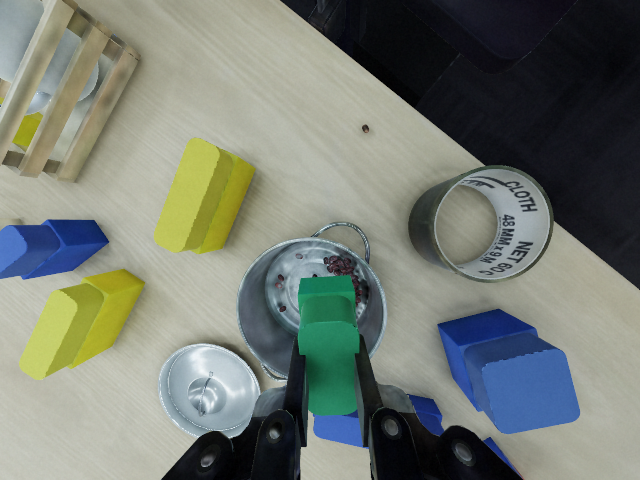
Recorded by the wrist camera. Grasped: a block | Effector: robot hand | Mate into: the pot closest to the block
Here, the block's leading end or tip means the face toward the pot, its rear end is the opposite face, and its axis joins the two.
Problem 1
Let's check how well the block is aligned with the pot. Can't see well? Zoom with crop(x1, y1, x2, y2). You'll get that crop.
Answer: crop(170, 140, 470, 440)
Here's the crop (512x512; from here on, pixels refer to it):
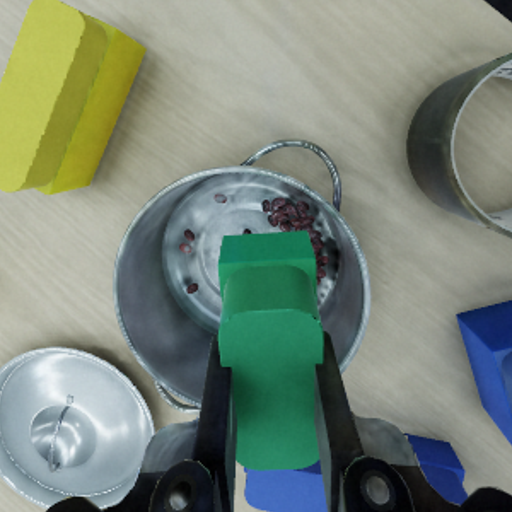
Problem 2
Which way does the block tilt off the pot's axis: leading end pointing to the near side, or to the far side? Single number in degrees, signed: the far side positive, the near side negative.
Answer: -12
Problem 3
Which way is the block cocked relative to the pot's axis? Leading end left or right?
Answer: left
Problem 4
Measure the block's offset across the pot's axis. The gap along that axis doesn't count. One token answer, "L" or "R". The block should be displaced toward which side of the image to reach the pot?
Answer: L
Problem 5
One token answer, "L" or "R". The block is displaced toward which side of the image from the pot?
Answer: R
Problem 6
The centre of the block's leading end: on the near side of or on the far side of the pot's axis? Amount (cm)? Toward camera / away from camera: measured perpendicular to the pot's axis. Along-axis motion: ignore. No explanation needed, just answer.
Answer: near side, 1.05 cm
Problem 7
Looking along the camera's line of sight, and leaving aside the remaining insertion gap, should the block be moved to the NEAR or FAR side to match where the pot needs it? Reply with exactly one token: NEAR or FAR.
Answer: FAR
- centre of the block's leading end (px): [269, 304]
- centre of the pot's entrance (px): [237, 295]
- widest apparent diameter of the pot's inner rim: 251 px
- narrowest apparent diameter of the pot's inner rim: 236 px
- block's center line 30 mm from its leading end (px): [273, 371]
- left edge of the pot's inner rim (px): [117, 269]
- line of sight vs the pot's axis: 26 degrees
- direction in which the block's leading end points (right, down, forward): [0.00, -0.31, 0.95]
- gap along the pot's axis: 2.34 cm
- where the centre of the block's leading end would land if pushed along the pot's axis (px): [271, 280]
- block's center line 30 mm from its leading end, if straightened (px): [265, 351]
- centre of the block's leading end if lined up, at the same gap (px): [229, 322]
